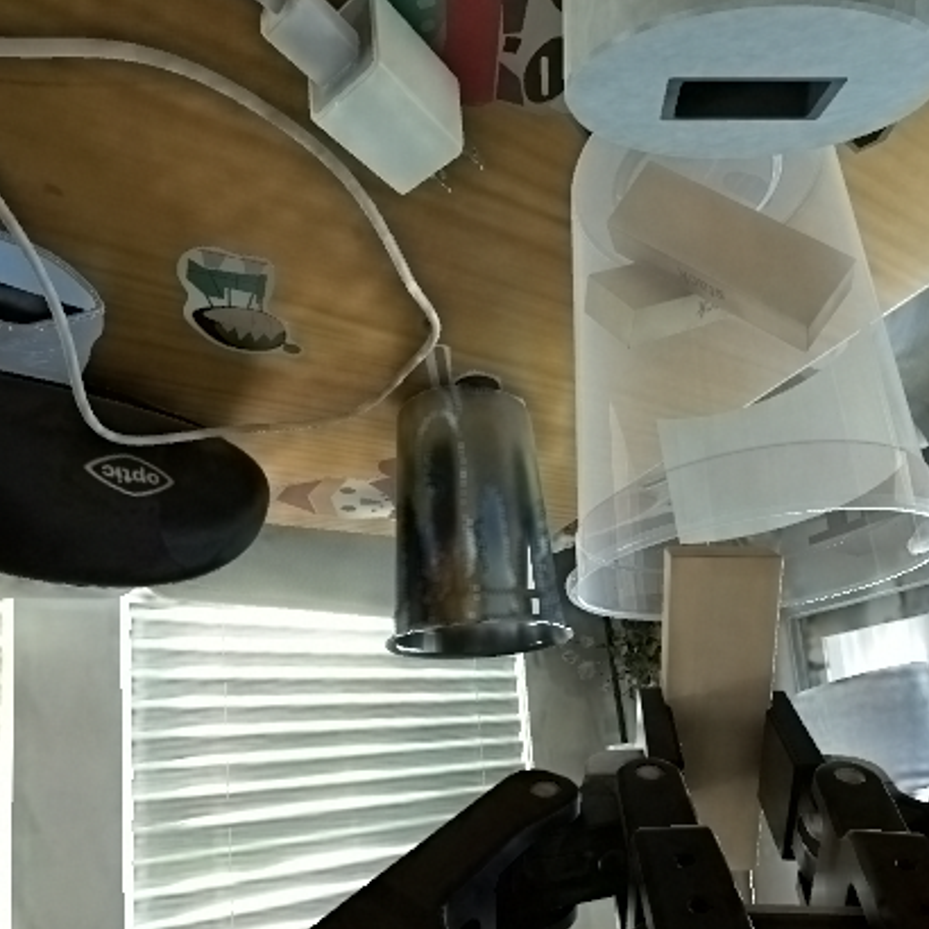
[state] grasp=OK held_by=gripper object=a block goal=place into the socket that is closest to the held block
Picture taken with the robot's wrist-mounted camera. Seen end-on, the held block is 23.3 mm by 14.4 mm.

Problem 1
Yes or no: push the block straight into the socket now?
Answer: No. Swing the block's back end 2 degrees further from the camera, pivoting on its leading end. Shift the block 4.2 mm nearer to the camera. Then guide it straight in.

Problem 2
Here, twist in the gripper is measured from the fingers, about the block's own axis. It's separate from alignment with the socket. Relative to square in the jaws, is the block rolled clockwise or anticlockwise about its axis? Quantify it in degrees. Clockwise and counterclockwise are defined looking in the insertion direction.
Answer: 0 degrees

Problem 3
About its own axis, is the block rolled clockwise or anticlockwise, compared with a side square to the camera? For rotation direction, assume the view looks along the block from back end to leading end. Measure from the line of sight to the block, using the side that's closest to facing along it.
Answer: Clockwise

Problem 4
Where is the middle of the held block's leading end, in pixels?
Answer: (721, 550)

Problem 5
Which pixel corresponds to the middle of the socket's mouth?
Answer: (747, 100)

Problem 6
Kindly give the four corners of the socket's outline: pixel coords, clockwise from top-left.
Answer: (681, 81), (832, 81), (806, 117), (672, 117)

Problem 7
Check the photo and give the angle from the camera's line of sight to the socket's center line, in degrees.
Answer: 72 degrees

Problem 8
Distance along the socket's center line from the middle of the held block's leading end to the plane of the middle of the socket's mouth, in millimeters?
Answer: 77.7 mm

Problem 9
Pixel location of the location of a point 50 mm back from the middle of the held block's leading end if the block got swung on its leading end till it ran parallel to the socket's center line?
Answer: (708, 758)

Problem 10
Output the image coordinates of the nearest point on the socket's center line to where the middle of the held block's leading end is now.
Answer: (719, 554)

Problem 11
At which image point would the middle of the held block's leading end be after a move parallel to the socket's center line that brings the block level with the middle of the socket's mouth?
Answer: (750, 109)
